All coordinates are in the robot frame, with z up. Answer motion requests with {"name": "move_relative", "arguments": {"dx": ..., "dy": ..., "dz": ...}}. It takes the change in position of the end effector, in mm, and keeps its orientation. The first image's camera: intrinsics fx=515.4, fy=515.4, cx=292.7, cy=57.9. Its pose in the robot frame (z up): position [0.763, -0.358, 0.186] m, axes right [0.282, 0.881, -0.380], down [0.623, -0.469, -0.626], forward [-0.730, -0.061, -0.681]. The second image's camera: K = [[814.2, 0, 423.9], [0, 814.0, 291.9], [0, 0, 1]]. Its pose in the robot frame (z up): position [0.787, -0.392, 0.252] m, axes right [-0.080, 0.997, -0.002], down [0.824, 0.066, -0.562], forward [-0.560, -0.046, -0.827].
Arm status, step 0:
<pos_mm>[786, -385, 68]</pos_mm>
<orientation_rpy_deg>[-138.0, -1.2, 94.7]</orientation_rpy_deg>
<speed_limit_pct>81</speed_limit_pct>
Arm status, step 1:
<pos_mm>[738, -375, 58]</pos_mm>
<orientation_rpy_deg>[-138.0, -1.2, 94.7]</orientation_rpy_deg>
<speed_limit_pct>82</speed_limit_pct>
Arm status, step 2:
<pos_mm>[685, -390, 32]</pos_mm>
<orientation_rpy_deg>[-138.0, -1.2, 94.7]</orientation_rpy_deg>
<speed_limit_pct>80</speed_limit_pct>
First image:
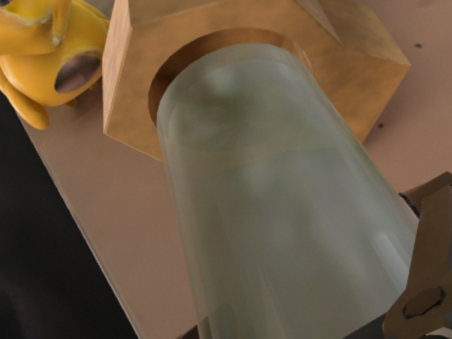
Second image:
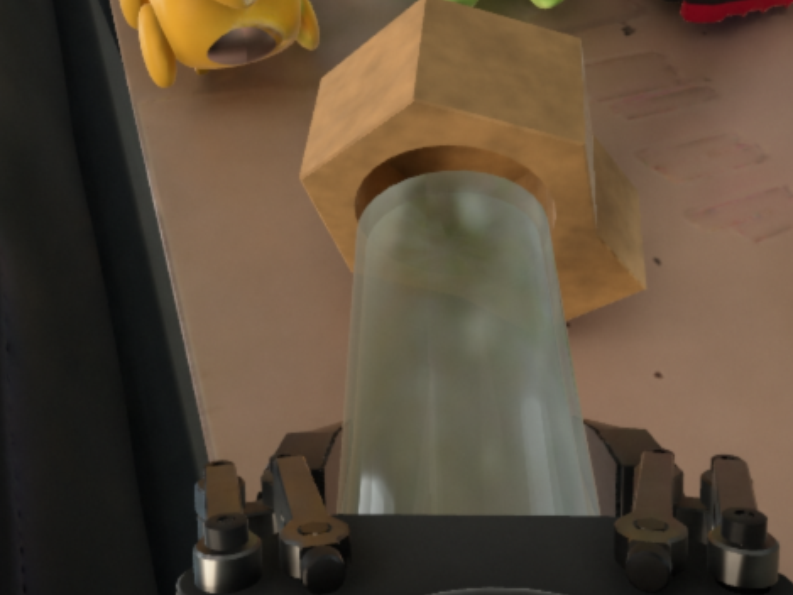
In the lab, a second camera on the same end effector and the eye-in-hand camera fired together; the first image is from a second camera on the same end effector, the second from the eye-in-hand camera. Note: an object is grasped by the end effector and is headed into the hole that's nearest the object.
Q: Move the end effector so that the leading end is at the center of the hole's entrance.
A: {"name": "move_relative", "arguments": {"dx": -8, "dy": 0, "dz": 0}}
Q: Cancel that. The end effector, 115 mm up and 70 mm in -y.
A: {"name": "move_relative", "arguments": {"dx": 0, "dy": -70, "dz": 115}}
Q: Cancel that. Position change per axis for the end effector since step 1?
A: [-53, -15, -26]
